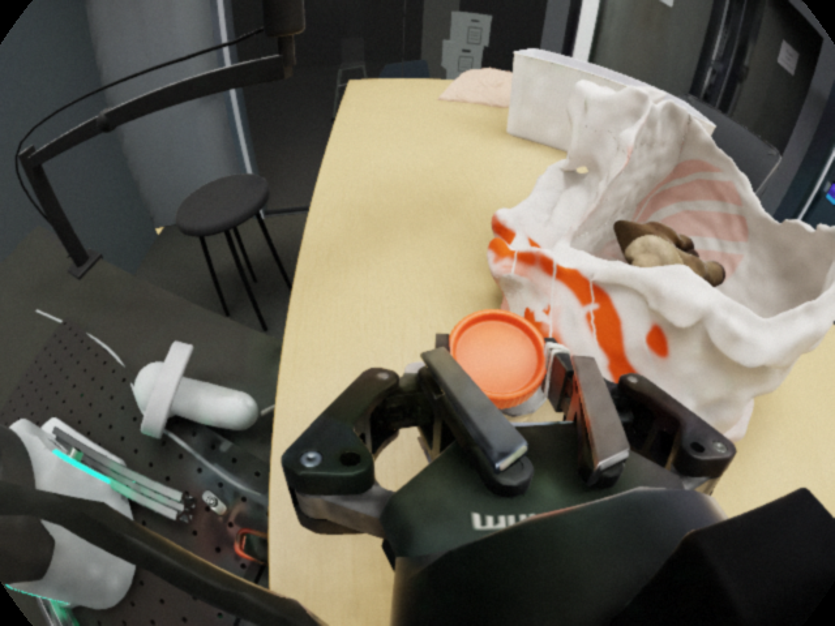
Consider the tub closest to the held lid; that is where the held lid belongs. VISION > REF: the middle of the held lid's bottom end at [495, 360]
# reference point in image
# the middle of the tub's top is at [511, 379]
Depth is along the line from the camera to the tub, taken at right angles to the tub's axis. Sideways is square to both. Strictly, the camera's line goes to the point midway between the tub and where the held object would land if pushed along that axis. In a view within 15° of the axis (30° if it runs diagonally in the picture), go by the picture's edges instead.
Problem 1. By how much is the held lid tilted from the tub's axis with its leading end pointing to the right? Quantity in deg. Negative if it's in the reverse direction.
0
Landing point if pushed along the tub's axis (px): [487, 377]
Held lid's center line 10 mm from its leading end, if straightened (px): [499, 349]
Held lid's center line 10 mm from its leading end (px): [499, 350]
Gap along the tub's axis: 17 mm
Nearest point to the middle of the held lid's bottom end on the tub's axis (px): [520, 362]

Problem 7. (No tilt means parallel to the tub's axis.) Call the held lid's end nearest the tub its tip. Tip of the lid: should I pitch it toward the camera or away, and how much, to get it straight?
Toward, 5°

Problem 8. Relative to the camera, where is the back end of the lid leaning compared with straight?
Toward the camera
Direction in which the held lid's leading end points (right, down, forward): [0.01, 0.59, 0.81]
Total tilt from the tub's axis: 5°
